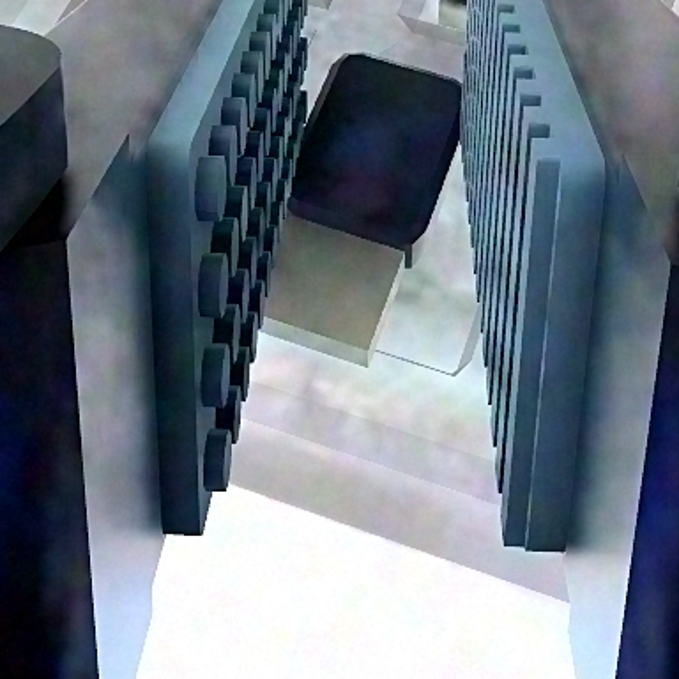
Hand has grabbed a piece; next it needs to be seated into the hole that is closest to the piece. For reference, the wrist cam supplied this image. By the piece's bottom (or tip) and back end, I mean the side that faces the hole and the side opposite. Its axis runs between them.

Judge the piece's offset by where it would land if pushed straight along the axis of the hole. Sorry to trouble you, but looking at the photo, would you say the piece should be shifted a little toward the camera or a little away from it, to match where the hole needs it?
away

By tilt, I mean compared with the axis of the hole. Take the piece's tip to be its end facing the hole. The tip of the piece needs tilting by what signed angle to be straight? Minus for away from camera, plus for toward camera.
+4.1°

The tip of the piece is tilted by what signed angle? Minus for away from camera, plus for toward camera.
-4.1°

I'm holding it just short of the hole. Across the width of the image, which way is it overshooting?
To the left.

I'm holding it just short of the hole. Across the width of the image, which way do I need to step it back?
To the right.

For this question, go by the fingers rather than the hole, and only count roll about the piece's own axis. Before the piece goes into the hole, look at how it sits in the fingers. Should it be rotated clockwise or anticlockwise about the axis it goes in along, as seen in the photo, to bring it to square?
It should be rotated anticlockwise.
